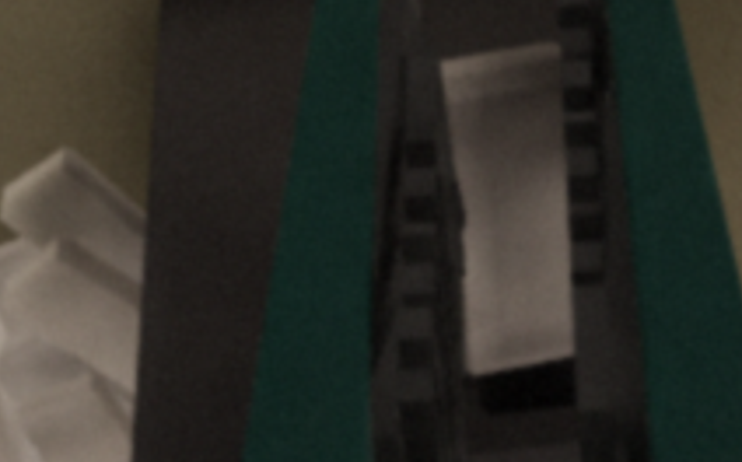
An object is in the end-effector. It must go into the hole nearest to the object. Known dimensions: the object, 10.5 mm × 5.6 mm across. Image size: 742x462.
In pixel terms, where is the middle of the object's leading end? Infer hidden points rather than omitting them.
[519, 347]
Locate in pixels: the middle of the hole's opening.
[544, 381]
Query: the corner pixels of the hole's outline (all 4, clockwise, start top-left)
[474, 363], [604, 348], [615, 400], [481, 416]
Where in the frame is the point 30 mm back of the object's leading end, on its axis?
[503, 89]
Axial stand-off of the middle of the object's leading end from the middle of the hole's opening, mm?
1 mm
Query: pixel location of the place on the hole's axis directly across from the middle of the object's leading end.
[543, 370]
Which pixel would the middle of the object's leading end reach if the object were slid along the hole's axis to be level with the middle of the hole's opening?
[520, 358]
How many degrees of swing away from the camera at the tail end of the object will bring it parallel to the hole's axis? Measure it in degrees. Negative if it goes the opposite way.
5
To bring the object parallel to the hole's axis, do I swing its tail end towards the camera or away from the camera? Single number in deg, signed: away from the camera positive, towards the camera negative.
5
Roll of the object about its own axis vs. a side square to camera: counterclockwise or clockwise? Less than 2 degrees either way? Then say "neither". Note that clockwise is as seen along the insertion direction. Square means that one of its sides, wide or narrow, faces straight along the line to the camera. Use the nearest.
Counterclockwise
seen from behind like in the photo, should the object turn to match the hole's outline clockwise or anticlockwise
clockwise
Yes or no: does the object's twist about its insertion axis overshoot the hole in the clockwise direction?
No
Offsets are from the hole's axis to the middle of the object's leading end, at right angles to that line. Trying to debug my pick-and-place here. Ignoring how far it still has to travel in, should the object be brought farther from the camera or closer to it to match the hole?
Closer
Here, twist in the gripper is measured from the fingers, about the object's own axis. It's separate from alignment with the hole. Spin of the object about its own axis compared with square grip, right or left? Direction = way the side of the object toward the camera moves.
Right
